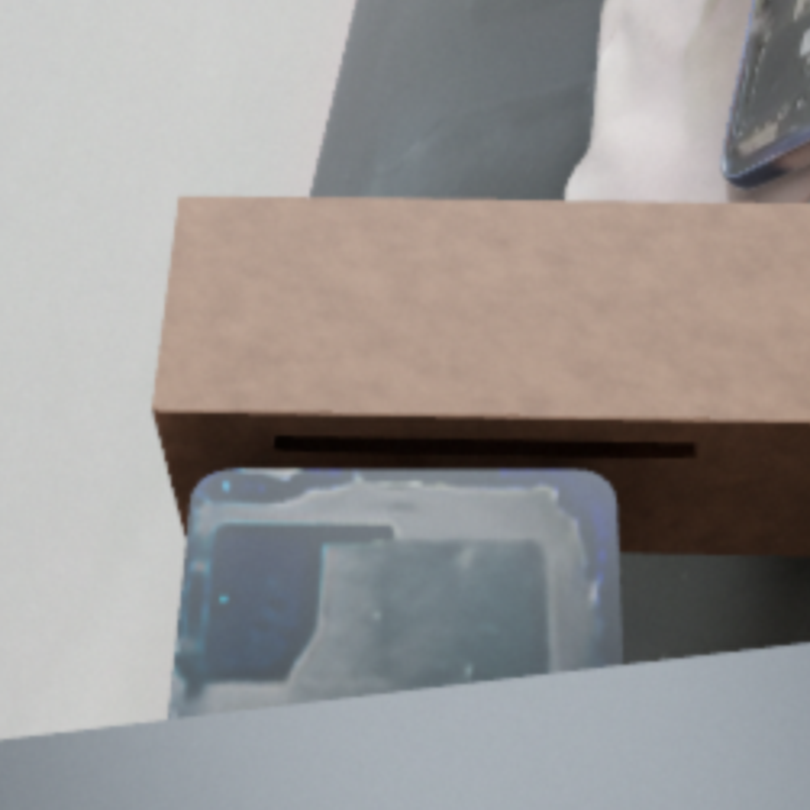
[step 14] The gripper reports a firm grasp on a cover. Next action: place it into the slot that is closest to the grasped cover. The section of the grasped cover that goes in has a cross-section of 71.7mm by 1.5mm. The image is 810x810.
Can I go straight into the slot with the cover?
No. Move the cover 14.6 mm right and 5.6 mm away from the camera. Then push it straight in.
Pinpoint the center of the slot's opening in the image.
(484, 447)
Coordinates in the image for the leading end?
(400, 469)
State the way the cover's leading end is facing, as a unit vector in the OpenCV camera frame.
[0.02, -0.91, 0.42]
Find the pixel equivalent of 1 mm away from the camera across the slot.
3.5
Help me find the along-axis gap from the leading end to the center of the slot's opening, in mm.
8.6
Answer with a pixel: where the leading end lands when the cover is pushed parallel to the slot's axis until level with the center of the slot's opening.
(401, 428)
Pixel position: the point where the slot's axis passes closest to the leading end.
(484, 488)
